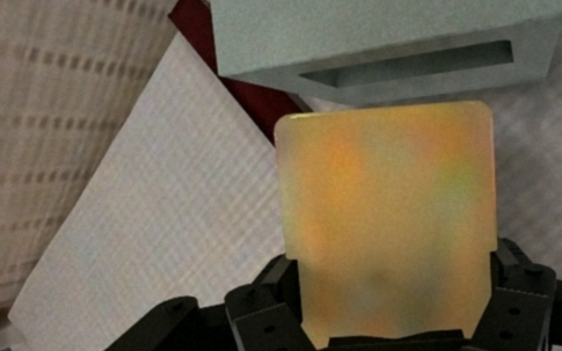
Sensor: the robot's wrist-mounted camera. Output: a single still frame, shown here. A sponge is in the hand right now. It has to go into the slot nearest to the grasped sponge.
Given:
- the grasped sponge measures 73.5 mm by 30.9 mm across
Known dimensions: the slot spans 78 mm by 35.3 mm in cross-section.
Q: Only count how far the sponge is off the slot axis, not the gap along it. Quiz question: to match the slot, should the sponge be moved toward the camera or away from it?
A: Away from it
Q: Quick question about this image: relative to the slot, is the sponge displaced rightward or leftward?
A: It's displaced leftward.
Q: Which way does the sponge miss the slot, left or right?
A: left
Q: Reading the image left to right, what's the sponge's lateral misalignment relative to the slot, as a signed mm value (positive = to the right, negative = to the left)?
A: -9.8 mm
